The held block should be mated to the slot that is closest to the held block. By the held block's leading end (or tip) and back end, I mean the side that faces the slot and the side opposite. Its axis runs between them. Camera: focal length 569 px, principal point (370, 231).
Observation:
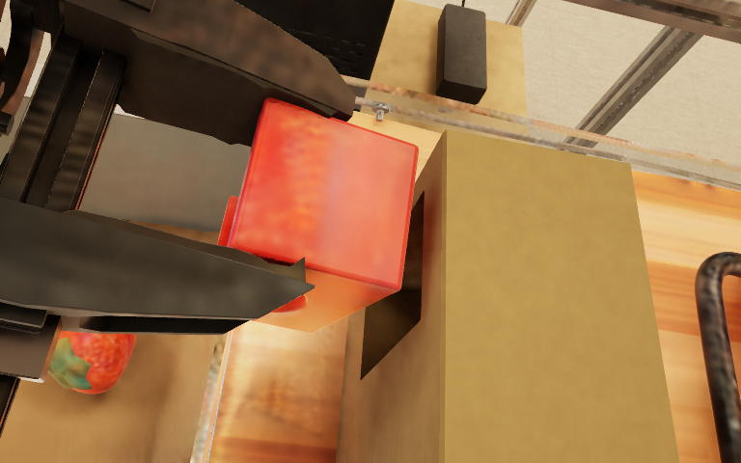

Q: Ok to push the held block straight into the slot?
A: Not yet. Swing the held block's back end 5° toward the bottom of the picture and 8° to the far side, pivoting on its leading end. Twist it 7° counterclockwise, as seen from its back end. Shift the held block 9.2 mm toward the bottom of the picture and 13.7 mm to the far side. Then slide it straight in.
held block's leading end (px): (358, 255)
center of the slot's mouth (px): (387, 298)
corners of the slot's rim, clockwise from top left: (424, 188), (420, 319), (360, 381), (367, 285)
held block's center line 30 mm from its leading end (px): (226, 222)
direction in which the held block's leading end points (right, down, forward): [0.93, 0.25, 0.28]
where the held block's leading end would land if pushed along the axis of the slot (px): (404, 262)
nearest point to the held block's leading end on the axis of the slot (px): (345, 293)
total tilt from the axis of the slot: 9°
